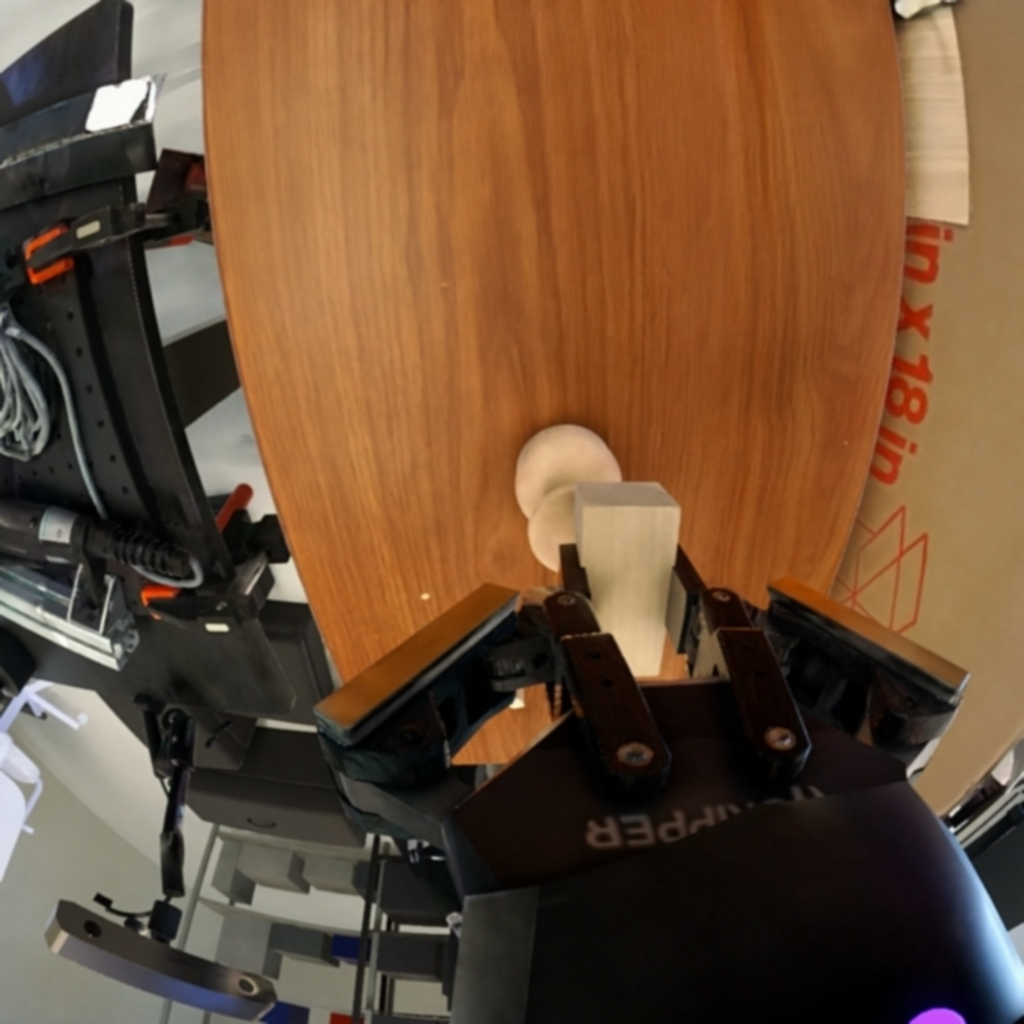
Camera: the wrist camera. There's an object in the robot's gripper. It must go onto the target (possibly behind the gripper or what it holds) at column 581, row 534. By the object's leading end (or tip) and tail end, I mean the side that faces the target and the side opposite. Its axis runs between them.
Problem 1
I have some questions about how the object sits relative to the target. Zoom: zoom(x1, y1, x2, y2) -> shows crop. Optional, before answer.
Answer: zoom(460, 400, 730, 670)
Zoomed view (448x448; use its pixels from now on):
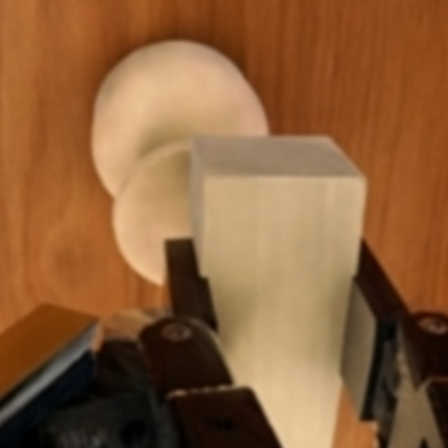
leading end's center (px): (252, 269)
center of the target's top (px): (201, 222)
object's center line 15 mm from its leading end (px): (262, 299)
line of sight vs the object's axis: 25.8°
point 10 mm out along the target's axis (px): (208, 247)
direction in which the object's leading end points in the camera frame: [0.05, -0.32, 0.95]
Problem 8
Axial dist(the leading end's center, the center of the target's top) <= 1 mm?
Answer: no
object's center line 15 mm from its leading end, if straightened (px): (266, 312)
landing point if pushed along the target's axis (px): (240, 229)
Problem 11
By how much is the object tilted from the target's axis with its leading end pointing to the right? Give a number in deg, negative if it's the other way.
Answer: 0.3
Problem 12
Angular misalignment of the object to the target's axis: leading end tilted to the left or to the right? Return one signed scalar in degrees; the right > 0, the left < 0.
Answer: 0.3
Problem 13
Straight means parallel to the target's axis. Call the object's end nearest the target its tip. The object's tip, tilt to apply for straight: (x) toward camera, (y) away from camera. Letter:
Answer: x
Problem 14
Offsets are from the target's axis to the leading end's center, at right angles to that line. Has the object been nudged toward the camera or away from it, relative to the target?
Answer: Away from it
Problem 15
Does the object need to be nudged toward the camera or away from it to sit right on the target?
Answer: Toward it
